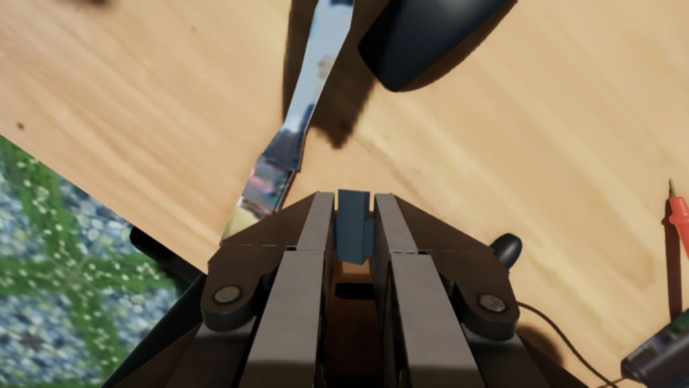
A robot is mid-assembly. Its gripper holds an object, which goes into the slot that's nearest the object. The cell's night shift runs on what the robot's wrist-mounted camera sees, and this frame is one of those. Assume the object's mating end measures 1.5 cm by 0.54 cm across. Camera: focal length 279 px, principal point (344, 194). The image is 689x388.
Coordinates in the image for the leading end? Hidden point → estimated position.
(352, 259)

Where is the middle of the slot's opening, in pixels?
(361, 290)

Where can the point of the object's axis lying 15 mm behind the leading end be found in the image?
(353, 216)

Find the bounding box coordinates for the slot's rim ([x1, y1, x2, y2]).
[334, 282, 389, 300]

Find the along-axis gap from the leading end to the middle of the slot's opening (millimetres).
13.6

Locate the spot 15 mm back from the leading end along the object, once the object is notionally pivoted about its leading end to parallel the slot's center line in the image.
(353, 218)

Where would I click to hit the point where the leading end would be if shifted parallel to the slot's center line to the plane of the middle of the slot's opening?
(351, 293)

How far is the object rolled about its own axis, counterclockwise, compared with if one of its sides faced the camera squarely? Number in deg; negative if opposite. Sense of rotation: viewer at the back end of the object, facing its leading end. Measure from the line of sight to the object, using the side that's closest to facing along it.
-23

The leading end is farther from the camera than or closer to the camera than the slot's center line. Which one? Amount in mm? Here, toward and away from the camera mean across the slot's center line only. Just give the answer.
1.9 mm closer

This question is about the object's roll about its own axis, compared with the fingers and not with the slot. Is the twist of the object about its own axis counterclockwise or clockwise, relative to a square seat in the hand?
Clockwise

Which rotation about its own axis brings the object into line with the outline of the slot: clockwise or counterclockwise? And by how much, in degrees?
24 deg counterclockwise

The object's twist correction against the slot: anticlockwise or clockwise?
The twist correction is anticlockwise.

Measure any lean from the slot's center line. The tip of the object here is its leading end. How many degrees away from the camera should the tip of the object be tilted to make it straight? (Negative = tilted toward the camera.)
7°

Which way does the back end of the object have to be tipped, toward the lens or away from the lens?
Toward the lens

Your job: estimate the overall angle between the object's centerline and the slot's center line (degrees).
7
